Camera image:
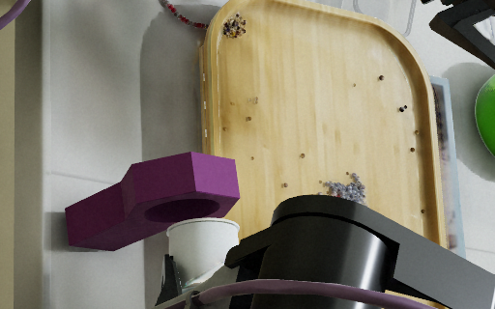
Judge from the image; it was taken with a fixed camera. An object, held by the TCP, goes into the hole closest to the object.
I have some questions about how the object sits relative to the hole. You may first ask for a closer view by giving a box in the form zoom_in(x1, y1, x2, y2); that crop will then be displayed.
zoom_in(110, 109, 310, 309)
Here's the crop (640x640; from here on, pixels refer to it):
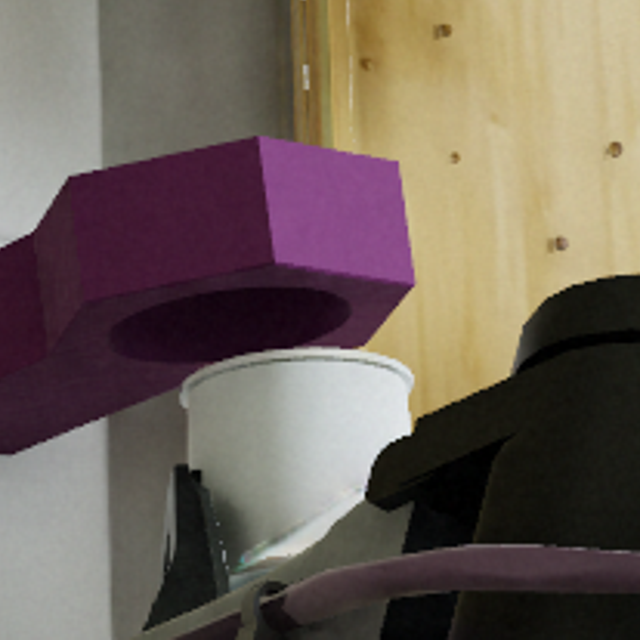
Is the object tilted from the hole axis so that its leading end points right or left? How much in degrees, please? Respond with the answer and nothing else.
4° right
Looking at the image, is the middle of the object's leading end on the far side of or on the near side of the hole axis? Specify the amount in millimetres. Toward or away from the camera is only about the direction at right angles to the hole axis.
Can't tell exactly from this view: somewhere between 6.0 mm to the near side and 4.0 mm to the far side. A closer look or another angle would help.
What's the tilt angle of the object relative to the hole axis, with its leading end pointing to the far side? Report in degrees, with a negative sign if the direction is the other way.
1
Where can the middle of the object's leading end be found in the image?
(296, 383)
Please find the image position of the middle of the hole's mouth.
(228, 325)
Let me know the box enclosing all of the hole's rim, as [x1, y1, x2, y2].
[105, 286, 352, 363]
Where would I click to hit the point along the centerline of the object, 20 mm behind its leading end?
(301, 474)
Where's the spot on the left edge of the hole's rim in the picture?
(104, 342)
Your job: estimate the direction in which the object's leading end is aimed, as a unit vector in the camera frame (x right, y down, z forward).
[-0.06, -0.94, 0.33]
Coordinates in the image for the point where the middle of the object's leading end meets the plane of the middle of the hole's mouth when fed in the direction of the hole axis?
(287, 319)
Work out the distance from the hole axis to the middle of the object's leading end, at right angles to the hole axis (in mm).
12.5
